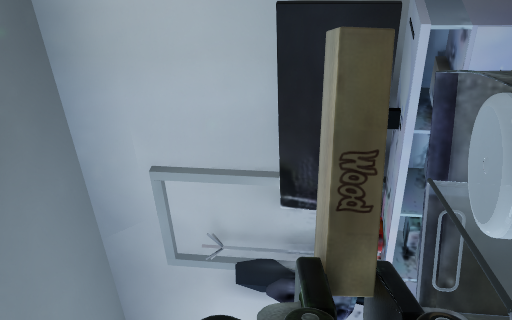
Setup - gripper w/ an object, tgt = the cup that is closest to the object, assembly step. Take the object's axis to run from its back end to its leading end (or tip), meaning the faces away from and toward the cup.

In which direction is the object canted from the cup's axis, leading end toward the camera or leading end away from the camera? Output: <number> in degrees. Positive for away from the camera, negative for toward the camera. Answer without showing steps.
9
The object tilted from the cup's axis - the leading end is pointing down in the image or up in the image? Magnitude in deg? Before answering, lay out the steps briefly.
Leading end at (374, 161)
10 mm back along its center line: (340, 160)
If it were straight, that would be at (339, 159)
The difference has a component of 0.5 px down in the image
At about 3.41 px/mm, that's 0.5 / 3.41 = 0.1 mm
Its back end leans asin(0.1 / 10) = 1° that way, so its leading end points up in the image
So: Up, 1°
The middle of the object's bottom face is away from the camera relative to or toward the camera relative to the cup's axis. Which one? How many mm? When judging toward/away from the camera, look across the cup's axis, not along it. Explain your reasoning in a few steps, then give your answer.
Leading end at (374, 161), cup at (483, 164)
Gap along the axis ≈ 34.4 mm
Pushed straight on, it lands at (497, 166)
Its miss has a component of 13.5 px toward the camera
Scale that way ≈ 1.01 px/mm
Offset = 13.5 / 1.01 = 13.4 mm
So: Toward, 13.4 mm
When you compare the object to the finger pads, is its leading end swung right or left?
Right
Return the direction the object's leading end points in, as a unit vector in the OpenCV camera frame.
[1.00, 0.03, 0.03]
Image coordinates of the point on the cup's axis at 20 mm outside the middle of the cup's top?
(417, 161)
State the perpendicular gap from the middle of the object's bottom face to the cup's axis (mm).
13.4 mm
